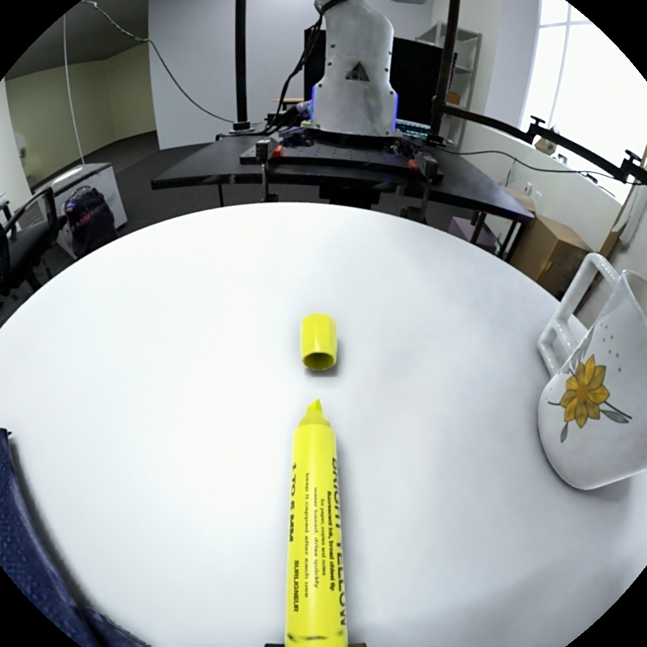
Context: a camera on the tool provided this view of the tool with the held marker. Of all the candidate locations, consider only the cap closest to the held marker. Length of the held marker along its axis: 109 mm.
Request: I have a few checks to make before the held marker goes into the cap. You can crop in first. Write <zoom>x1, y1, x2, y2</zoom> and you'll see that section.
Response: <zoom>230, 290, 410, 470</zoom>
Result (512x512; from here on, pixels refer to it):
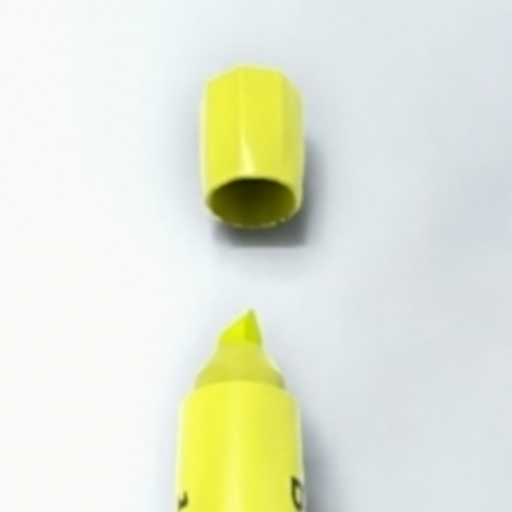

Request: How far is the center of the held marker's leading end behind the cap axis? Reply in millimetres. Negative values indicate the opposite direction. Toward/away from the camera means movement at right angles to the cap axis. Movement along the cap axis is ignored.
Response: -4

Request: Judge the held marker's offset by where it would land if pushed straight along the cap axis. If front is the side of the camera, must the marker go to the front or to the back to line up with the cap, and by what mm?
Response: To the back, 4 mm.

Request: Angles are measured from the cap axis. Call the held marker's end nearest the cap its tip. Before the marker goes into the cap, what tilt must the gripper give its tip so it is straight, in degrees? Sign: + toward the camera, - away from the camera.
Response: +8.9°
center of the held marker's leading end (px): (242, 313)
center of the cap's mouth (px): (252, 202)
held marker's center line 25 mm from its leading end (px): (243, 469)
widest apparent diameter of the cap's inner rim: 87 px
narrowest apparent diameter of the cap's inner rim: 49 px
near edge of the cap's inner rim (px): (252, 176)
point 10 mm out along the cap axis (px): (253, 254)
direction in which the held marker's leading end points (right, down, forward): [-0.02, -0.63, 0.78]
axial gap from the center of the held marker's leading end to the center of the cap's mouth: 23 mm
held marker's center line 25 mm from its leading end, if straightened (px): (245, 478)
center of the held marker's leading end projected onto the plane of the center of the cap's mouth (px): (241, 187)
